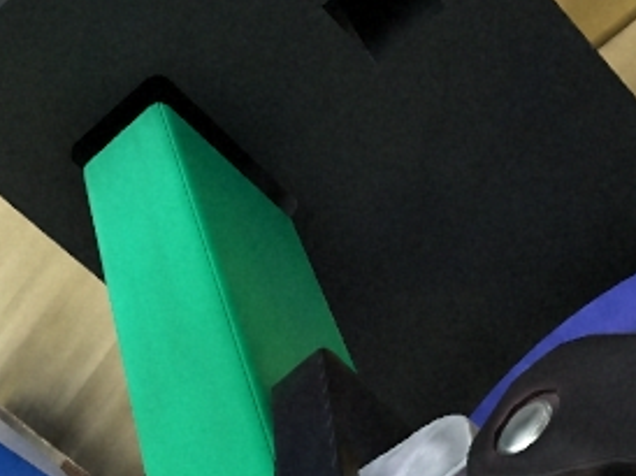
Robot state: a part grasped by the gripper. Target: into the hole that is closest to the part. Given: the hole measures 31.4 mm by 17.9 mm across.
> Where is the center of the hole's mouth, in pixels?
(186, 180)
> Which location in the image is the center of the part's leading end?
(190, 198)
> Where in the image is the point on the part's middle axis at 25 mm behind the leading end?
(220, 292)
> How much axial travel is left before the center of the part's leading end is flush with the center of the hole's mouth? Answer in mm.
8.5 mm
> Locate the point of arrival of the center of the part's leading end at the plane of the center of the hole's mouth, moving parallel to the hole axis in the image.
(181, 170)
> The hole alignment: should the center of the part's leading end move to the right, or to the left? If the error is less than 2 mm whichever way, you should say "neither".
neither
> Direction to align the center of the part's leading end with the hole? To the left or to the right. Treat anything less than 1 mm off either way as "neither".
neither
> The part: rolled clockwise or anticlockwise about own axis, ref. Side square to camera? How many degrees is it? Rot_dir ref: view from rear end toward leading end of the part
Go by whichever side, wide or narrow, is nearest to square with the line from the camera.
27° anticlockwise
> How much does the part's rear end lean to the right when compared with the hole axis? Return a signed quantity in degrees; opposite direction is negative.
0
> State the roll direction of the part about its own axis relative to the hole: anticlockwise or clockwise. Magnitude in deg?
0°
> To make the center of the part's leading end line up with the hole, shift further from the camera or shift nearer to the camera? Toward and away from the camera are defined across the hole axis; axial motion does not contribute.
Further
